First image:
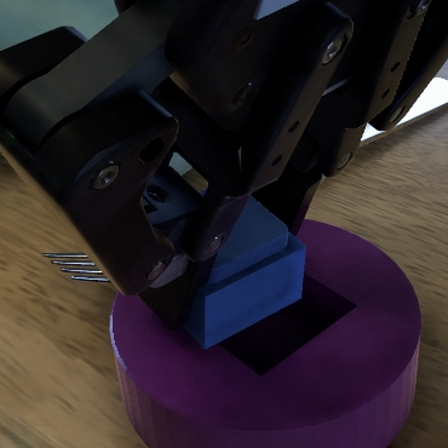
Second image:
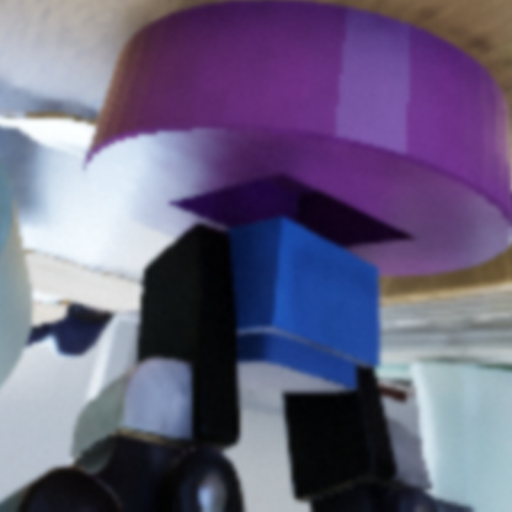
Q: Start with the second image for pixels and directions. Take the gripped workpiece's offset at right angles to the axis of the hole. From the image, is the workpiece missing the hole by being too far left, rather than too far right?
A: Yes
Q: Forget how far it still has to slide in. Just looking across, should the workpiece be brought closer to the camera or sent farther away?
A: closer
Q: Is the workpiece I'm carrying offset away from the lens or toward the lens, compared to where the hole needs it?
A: It's offset away from the lens.
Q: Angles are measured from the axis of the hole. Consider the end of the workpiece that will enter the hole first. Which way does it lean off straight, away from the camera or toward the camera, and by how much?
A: Away from the camera, 5°
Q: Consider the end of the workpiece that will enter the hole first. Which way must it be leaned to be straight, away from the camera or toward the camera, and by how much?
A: Toward the camera, 5°
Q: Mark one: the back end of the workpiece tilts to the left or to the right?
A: right
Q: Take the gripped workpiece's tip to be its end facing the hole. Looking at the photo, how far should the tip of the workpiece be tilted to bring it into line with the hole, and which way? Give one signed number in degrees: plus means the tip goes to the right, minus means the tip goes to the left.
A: 3°
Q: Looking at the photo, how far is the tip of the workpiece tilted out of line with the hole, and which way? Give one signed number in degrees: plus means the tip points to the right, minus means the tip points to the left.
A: -3°
